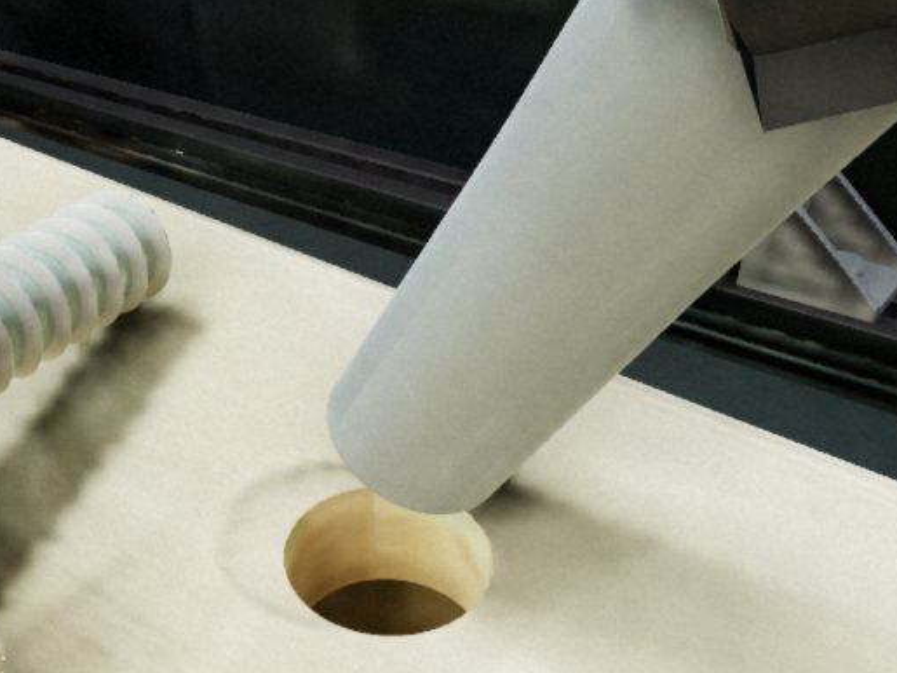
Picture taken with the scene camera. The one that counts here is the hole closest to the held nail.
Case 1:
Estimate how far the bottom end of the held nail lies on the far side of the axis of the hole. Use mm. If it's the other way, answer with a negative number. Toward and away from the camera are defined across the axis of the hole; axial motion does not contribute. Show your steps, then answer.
Lower end at [411, 437], hole at [385, 555]
Gap along the axis ≈ 7.0 mm
Pushed straight in, it lands at [412, 501]
Its miss has a component of 55.2 px to the far side
Scale that way ≈ 9.31 px/mm
Offset = 55.2 / 9.31 = 5.9 mm
Answer: 5.9
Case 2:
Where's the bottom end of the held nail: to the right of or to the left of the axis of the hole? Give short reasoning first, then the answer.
Lower end at [411, 437], hole at [385, 555]
Gap along the axis ≈ 7.0 mm
Pushed straight in, it lands at [412, 501]
Its miss has a component of 27.6 px right
Scale that way ≈ 13.34 px/mm
Offset = 27.6 / 13.34 = 2.1 mm
Answer: right
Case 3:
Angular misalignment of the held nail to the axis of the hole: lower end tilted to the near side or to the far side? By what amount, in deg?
far side, 11°
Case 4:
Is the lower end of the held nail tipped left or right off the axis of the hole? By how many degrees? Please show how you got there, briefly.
Lower end at [411, 437]
30 mm back along its center line: [654, 145]
If it were straight, that would be at [409, 72]
The difference has a component of 241.3 px right
At about 18.63 px/mm, that's 241.3 / 18.63 = 13.0 mm
Its top leans asin(13.0 / 30) = 26° that way, so its lower end points left
Answer: left, 26°
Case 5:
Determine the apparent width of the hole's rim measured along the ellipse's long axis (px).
208 px
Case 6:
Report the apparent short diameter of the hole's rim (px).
149 px
